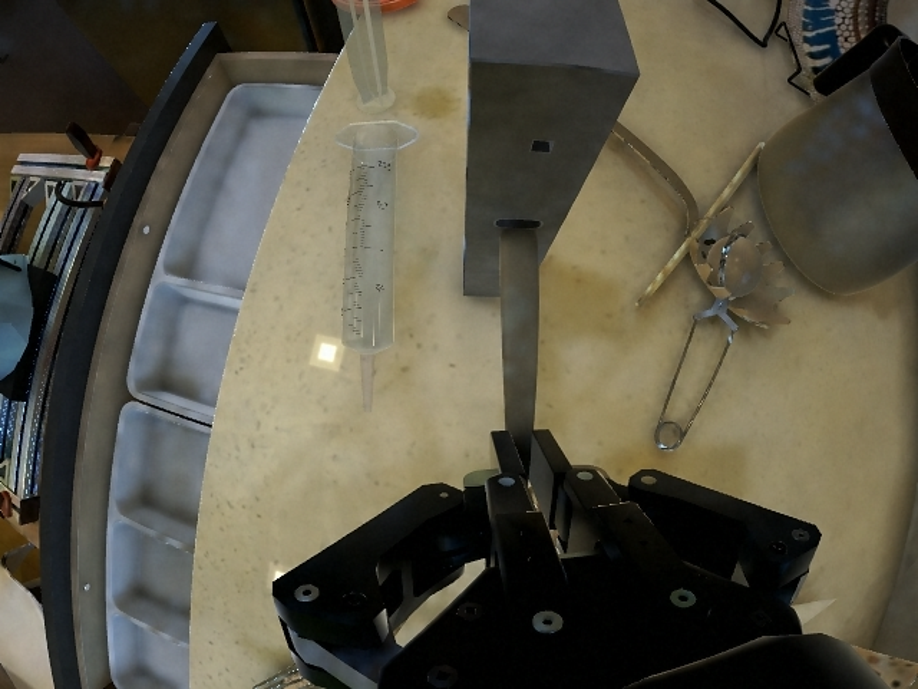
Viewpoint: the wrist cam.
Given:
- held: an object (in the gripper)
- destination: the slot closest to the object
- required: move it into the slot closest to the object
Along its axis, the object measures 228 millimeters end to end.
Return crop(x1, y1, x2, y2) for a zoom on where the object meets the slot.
crop(430, 190, 610, 370)
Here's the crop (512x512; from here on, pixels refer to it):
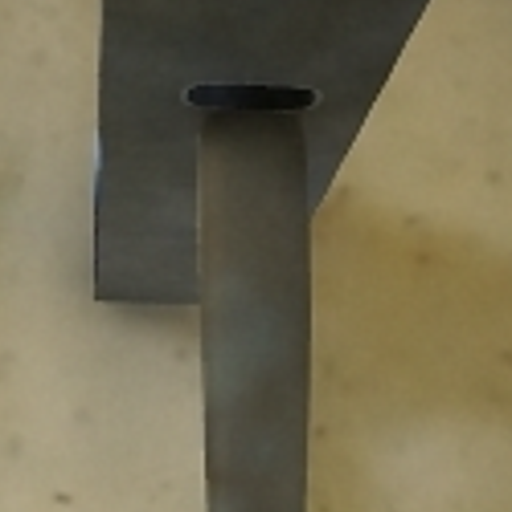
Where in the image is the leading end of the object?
[251, 110]
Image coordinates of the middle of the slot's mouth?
[251, 97]
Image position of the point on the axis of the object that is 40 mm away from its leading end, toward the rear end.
[255, 408]
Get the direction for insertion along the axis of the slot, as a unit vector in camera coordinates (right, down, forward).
[0.02, -0.99, 0.15]
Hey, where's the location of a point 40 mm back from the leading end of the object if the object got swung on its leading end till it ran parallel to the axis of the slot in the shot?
[256, 403]
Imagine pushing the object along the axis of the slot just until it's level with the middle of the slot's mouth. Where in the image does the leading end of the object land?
[251, 109]
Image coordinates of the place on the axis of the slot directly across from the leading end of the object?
[251, 98]
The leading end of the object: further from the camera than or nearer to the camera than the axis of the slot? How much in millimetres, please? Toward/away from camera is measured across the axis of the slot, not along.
Further, 4 mm
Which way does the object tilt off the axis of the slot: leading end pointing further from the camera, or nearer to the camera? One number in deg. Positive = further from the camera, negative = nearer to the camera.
-9
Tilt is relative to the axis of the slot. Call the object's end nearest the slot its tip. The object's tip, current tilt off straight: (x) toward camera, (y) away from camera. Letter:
x
